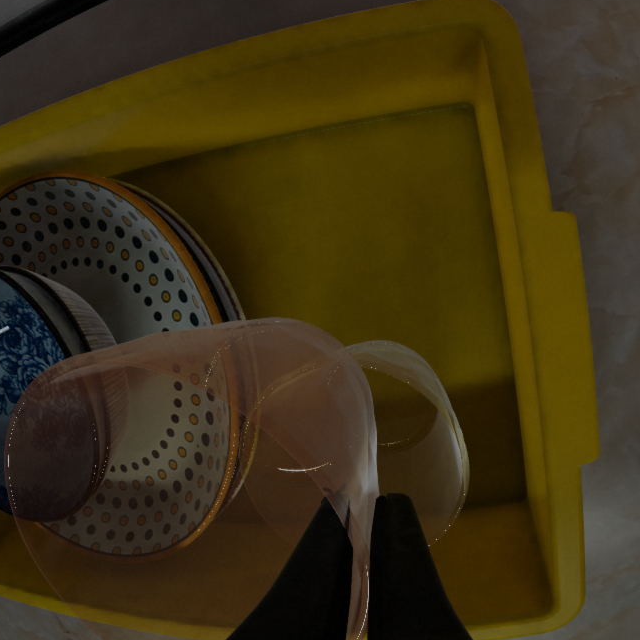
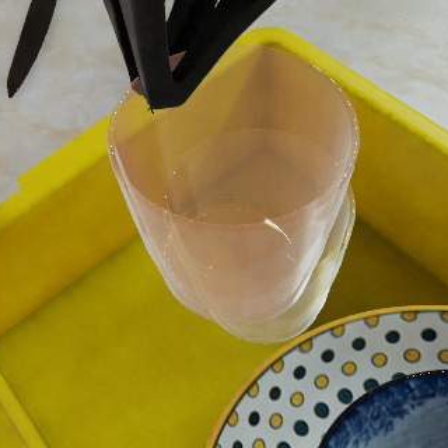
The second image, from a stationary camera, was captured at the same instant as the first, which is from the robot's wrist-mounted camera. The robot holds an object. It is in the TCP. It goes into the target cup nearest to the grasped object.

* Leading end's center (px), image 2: (232, 259)

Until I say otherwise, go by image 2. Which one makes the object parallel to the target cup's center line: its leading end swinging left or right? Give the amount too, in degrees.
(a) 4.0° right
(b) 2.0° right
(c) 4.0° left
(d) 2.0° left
b

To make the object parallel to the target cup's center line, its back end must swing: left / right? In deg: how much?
Left, 2.0°
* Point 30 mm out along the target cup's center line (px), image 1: (332, 514)

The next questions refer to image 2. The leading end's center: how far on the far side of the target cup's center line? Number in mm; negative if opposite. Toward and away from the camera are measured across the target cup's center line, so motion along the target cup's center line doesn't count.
-31.5

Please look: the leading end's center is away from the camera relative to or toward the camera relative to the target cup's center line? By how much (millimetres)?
Toward, 31.5 mm
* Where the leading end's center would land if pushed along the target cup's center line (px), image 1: (287, 402)

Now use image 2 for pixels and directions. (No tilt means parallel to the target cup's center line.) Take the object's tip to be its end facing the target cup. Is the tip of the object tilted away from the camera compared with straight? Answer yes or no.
no

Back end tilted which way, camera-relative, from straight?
Away from the camera.
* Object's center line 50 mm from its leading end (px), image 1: (231, 469)
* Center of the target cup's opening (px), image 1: (349, 473)
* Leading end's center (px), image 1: (285, 404)
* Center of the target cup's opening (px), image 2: (254, 200)
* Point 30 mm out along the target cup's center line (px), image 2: (252, 162)
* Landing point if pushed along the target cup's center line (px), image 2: (233, 262)

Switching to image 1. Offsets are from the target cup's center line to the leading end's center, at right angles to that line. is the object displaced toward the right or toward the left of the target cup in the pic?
toward the left

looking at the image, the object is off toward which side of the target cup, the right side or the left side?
the left side
